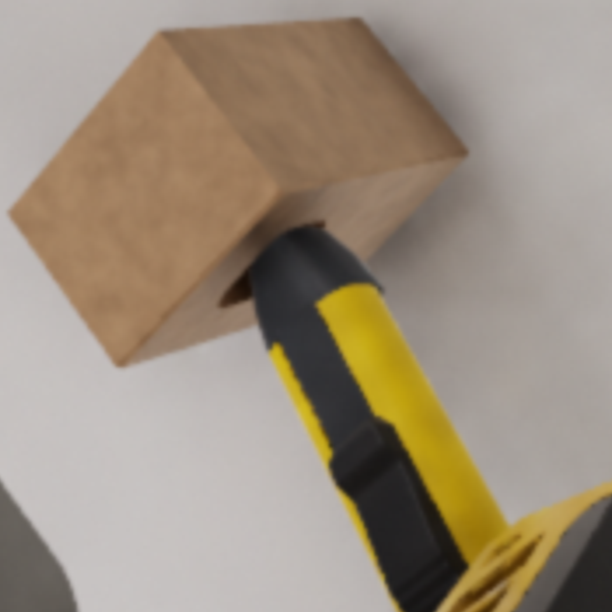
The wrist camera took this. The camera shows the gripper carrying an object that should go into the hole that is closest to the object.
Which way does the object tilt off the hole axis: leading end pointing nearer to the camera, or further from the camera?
further

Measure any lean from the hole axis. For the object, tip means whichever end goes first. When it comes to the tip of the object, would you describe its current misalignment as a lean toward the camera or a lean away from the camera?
Away

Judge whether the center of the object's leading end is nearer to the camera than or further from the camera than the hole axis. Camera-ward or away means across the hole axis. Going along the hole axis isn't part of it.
nearer

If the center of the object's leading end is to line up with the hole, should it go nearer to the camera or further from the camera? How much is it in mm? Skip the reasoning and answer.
9.6 mm further

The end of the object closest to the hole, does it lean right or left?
It leans right.

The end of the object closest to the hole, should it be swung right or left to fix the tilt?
It should be swung left.

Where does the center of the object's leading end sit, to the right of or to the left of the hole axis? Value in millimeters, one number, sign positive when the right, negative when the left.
+2.5

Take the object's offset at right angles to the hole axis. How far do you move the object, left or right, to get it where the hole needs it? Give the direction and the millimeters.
2.5 mm left
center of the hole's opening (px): (271, 264)
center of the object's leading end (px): (286, 248)
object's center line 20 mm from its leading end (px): (365, 395)
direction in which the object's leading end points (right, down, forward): [-0.46, -0.76, 0.46]
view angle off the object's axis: 64.5°
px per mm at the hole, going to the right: 8.5
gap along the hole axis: 2.2 mm
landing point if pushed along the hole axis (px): (275, 233)
